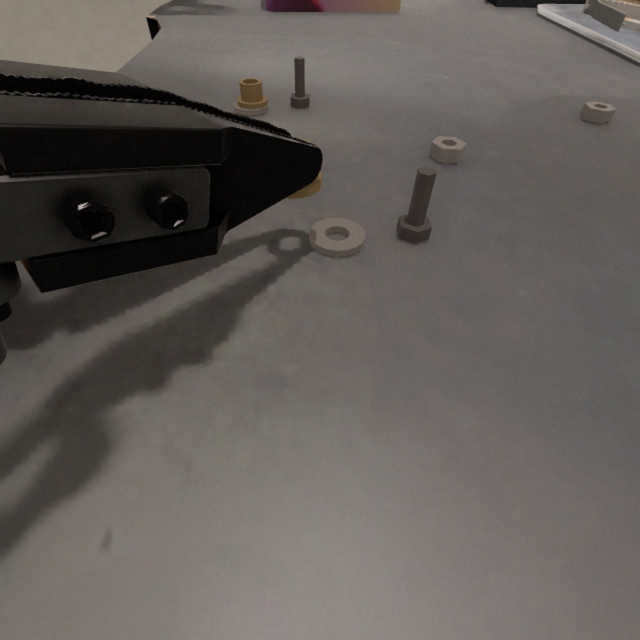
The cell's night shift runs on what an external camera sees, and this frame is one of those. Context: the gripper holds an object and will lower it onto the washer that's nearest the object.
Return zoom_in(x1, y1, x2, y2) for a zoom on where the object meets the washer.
zoom_in(200, 110, 410, 320)
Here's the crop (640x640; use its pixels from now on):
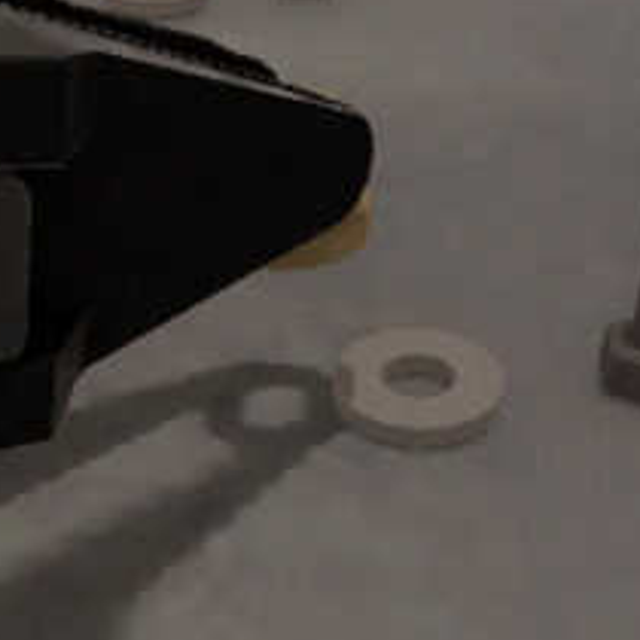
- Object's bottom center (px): (286, 225)
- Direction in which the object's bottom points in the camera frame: [0.00, 0.68, 0.74]
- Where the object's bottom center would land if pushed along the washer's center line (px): (292, 390)
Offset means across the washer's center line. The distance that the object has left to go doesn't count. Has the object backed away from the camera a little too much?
No
